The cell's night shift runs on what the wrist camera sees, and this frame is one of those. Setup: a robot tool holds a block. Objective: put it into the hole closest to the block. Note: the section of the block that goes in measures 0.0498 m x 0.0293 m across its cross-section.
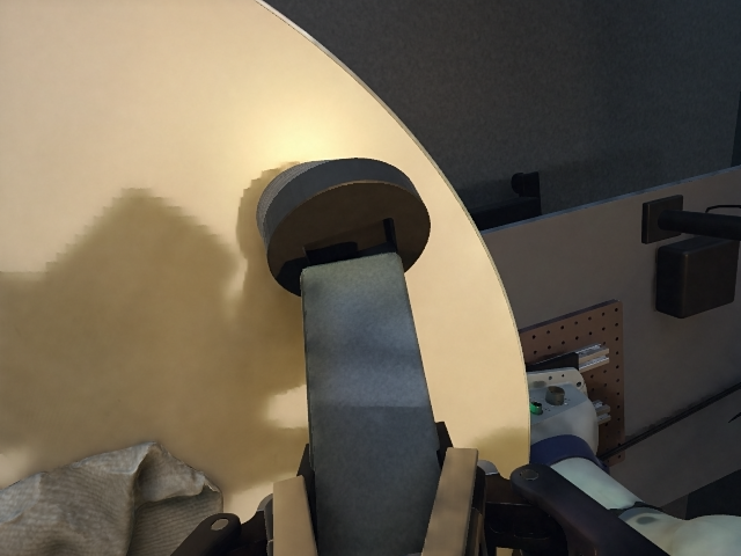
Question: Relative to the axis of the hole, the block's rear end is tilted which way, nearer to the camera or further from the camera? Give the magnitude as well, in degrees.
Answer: further, 4°
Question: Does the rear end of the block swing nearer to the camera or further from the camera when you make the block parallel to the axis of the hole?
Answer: nearer
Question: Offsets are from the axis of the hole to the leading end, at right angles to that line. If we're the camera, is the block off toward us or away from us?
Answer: toward us
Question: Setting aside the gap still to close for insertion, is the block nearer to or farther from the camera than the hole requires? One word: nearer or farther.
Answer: nearer
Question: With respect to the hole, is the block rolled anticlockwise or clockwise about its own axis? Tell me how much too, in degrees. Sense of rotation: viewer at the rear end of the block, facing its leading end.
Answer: clockwise, 1°
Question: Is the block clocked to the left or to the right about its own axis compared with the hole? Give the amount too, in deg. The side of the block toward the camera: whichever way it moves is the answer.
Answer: right, 1°
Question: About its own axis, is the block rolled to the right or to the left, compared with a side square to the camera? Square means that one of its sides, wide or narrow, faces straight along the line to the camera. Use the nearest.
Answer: left
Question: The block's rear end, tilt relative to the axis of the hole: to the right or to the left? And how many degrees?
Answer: left, 10°
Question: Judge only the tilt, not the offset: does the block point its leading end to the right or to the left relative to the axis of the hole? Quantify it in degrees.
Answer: right, 10°
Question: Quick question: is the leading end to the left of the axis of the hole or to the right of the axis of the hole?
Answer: left
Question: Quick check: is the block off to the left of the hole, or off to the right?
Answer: It's off to the left.
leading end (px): (353, 273)
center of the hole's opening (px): (352, 249)
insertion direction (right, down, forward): [-0.28, -0.75, 0.60]
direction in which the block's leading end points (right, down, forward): [-0.13, -0.83, 0.54]
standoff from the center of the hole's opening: 22.4 mm
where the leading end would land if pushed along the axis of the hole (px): (343, 242)
